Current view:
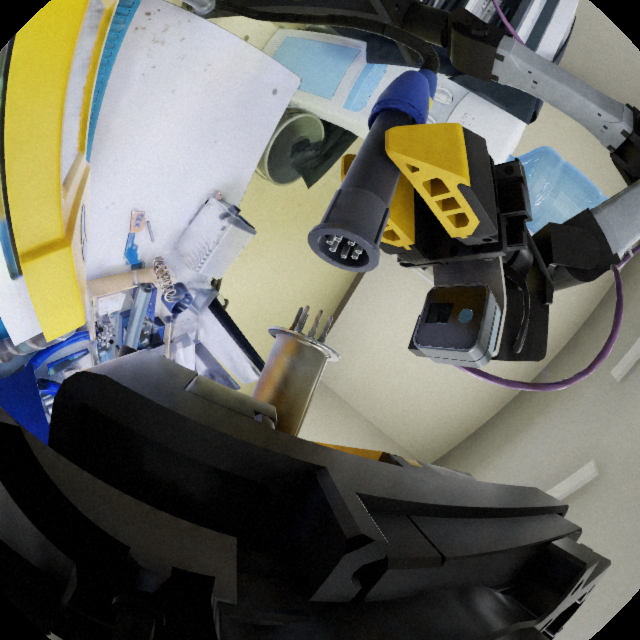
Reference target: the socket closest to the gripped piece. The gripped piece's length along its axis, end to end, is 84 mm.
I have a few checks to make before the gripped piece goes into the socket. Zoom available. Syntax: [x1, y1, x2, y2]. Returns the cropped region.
[210, 180, 450, 420]
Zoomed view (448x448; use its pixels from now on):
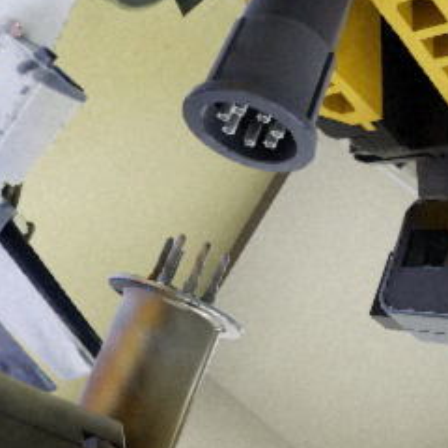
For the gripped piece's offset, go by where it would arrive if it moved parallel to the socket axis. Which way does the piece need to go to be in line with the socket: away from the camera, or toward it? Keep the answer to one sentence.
It needs to go toward the camera.
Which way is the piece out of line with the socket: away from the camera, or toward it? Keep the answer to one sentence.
It is out of line away from the camera.
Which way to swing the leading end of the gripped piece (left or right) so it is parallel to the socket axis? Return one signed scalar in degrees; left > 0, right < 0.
0
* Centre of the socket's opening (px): [247, 134]
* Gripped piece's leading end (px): [199, 248]
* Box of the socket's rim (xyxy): [200, 102, 295, 162]
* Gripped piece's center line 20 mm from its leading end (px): [162, 338]
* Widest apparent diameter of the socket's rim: 101 px
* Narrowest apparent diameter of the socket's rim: 48 px
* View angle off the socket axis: 61°
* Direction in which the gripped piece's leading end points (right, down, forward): [0.36, -0.89, 0.28]
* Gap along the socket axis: 25 mm
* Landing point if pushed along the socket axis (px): [242, 147]
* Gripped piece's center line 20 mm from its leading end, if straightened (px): [162, 338]
